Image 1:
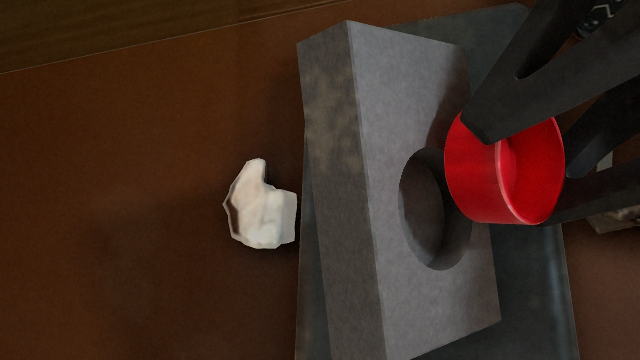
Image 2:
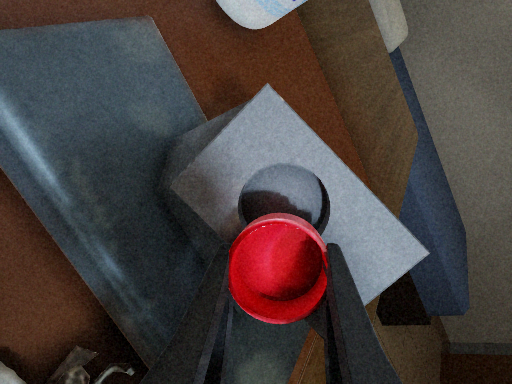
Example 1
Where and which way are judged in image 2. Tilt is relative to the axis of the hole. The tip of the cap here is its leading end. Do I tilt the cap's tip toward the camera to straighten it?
Yes.

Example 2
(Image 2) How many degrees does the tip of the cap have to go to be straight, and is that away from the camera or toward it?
6°, toward the camera

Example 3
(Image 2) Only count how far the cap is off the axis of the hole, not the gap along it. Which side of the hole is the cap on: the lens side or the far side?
the far side

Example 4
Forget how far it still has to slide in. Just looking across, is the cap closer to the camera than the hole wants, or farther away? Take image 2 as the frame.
farther away

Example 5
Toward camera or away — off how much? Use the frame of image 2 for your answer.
15.3 mm away from the camera.
